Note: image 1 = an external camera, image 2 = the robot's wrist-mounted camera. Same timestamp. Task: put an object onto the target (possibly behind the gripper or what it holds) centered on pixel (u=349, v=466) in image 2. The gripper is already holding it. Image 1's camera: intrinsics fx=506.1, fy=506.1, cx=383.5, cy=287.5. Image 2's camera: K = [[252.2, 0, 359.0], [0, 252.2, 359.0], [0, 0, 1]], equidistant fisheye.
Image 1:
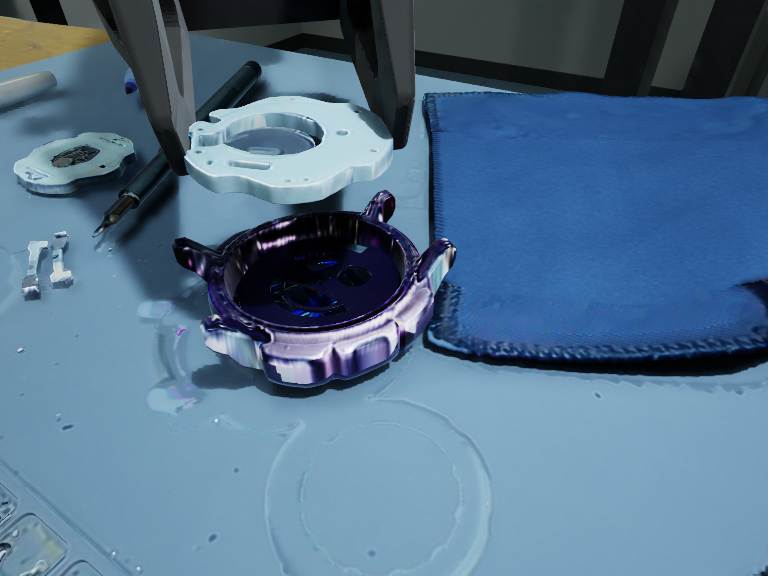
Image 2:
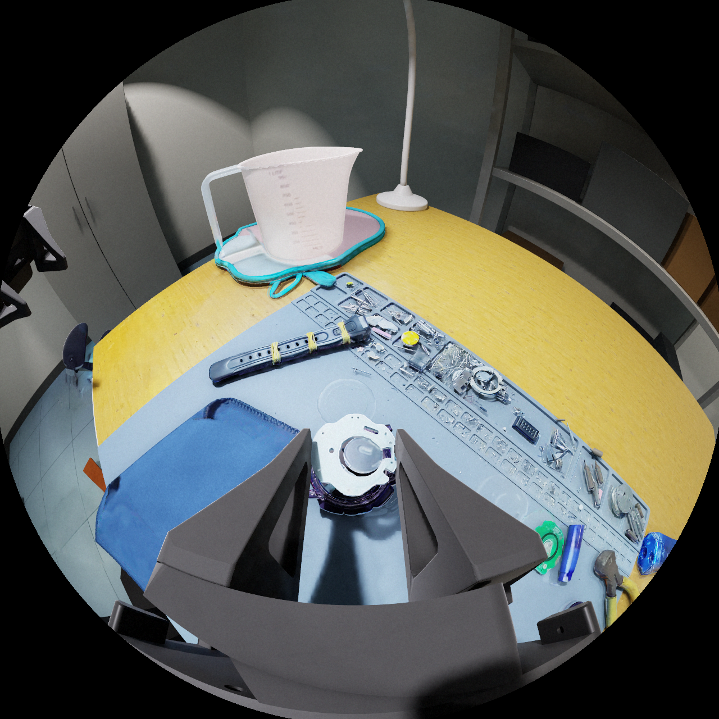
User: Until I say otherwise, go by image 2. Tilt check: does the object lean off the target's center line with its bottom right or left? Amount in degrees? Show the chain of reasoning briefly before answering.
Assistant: Bottom at [353, 454]
10 mm back along its center line: [353, 447]
If it were straight, that would be at [353, 448]
The difference has a component of 0.6 px left
At about 2.39 px/mm, that's 0.6 / 2.39 = 0.3 mm
Its top leans asin(0.3 / 10) = 2° that way, so its bottom points right
So: right, 2°

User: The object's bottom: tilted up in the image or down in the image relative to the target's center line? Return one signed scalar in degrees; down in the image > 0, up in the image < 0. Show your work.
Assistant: Bottom at [353, 454]
10 mm back along its center line: [353, 447]
If it were straight, that would be at [353, 448]
The difference has a component of 0.8 px up in the image
At about 2.25 px/mm, that's 0.8 / 2.25 = 0.4 mm
Its top leans asin(0.4 / 10) = 2° that way, so its bottom points down in the image
So: +2

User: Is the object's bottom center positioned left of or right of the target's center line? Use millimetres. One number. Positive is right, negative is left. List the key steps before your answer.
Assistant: Bottom at [353, 454], target at [349, 466]
Gap along the axis ≈ 32.6 mm
Pushed straight on, it lands at [354, 468]
Its miss has a component of 4.7 px right
Scale that way ≈ 1.74 px/mm
Offset = 4.7 / 1.74 = 2.7 mm
So: +2.7

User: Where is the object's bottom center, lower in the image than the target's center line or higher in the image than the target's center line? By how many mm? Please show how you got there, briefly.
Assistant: Bottom at [353, 454], target at [349, 466]
Gap along the axis ≈ 32.6 mm
Pushed straight on, it lands at [354, 468]
Its miss has a component of 2.5 px down in the image
Scale that way ≈ 1.65 px/mm
Offset = 2.5 / 1.65 = 1.5 mm
So: lower, 1.5 mm
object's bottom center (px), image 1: [291, 150]
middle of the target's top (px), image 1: [320, 282]
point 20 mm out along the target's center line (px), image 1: [312, 208]
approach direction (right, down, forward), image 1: [0.01, 0.77, 0.64]
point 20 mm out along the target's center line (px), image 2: [348, 458]
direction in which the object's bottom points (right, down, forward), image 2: [0.02, 0.62, 0.78]
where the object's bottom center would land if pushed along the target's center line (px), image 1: [308, 280]

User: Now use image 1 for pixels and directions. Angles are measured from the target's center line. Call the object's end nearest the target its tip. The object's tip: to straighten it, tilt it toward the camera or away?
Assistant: Toward, by 2°.

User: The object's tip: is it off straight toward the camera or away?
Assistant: Away, by 2°.
